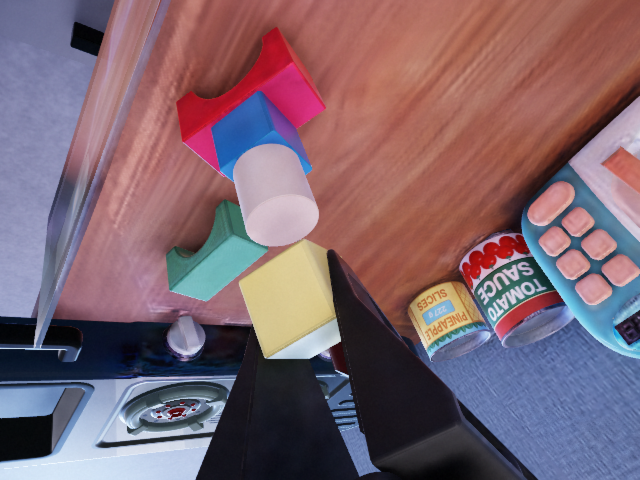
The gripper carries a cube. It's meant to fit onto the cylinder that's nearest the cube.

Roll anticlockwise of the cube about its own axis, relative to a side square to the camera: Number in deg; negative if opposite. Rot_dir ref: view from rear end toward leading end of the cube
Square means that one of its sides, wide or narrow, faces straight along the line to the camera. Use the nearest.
23.4

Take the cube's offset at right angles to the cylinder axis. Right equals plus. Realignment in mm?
2 mm

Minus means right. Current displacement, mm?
2 mm

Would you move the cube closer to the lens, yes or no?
Yes

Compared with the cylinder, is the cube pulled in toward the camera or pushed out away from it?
Pushed out

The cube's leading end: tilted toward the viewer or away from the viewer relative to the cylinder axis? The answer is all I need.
toward

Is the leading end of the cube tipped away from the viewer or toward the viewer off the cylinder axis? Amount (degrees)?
11.5° toward

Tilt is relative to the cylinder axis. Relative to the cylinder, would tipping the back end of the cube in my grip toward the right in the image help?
No

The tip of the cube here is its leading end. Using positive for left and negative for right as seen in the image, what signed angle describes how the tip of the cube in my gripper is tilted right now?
5.5°

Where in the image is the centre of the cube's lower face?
(292, 267)

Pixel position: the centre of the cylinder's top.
(283, 222)

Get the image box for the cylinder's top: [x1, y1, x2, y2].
[245, 195, 319, 247]

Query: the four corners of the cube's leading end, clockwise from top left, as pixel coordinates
(235, 281), (303, 236), (342, 255), (283, 292)

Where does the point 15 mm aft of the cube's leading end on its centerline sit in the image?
(308, 304)

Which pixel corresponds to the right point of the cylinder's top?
(319, 211)

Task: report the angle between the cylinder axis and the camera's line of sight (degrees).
49.8

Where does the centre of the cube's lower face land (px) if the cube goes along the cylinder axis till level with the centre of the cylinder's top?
(280, 226)

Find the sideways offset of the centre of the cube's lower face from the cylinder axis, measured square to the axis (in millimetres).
3
